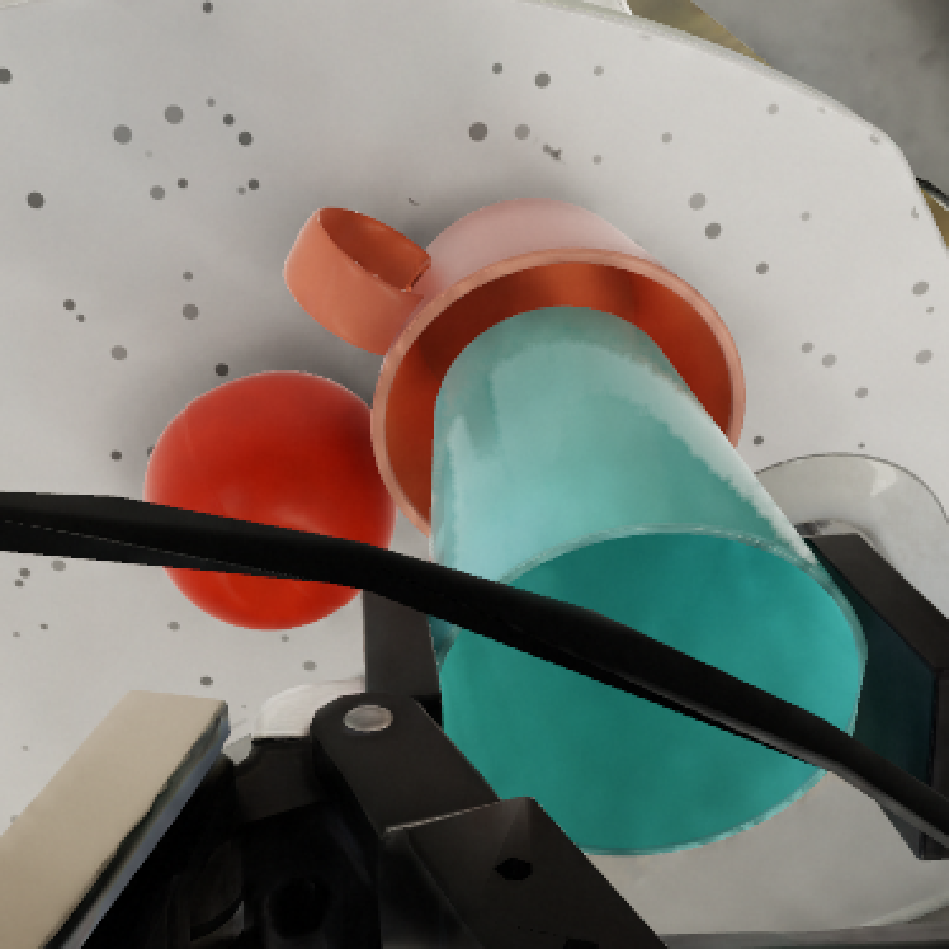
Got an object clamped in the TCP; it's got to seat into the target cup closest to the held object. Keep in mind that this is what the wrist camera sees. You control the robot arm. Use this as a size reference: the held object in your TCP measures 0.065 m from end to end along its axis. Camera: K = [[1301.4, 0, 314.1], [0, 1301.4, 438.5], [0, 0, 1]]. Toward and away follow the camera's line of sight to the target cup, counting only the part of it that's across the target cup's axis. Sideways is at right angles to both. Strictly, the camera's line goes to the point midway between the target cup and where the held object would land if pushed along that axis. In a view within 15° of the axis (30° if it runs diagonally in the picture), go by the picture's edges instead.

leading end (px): (554, 412)
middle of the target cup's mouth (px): (557, 424)
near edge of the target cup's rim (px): (509, 273)
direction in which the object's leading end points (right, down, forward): [0.01, -0.52, 0.86]
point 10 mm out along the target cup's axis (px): (568, 457)
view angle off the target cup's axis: 31 deg
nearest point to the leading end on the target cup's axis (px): (559, 431)
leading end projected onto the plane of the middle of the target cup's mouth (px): (552, 405)
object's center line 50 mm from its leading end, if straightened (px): (619, 614)
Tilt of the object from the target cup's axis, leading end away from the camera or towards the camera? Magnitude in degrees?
towards, 1 deg
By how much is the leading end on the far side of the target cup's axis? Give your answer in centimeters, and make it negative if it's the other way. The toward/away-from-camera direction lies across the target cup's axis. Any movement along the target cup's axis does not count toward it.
-0.4
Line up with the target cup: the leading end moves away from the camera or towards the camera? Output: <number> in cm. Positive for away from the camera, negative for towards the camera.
0.4
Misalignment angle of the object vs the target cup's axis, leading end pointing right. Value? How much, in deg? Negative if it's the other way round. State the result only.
1
